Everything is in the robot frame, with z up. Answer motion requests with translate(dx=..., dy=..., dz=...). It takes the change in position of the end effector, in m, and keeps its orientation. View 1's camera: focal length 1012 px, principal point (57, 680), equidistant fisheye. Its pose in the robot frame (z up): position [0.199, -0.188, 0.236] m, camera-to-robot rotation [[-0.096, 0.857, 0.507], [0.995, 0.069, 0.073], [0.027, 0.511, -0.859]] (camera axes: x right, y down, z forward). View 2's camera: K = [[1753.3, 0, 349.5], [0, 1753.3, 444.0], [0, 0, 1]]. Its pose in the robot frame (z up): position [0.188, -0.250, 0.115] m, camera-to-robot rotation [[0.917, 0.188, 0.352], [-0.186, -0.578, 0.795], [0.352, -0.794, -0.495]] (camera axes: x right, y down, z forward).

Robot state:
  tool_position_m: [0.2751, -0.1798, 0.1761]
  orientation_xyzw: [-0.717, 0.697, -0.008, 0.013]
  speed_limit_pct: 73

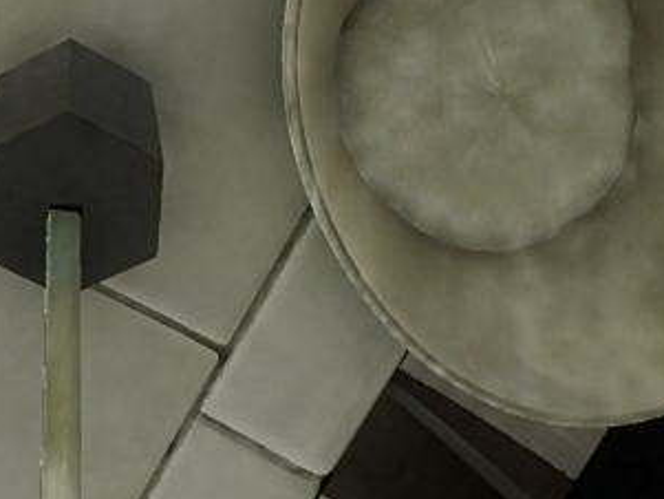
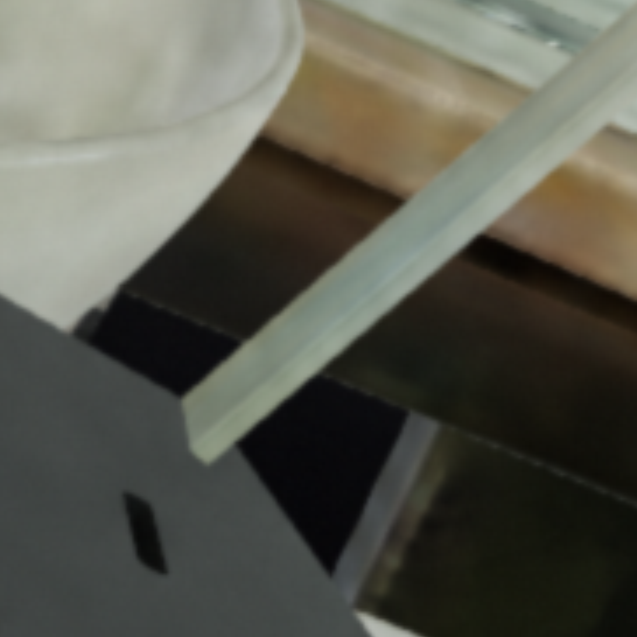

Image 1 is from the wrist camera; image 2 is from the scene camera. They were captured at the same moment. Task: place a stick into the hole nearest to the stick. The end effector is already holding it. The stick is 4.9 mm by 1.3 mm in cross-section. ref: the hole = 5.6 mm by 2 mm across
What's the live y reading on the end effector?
-0.1798

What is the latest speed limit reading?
73%
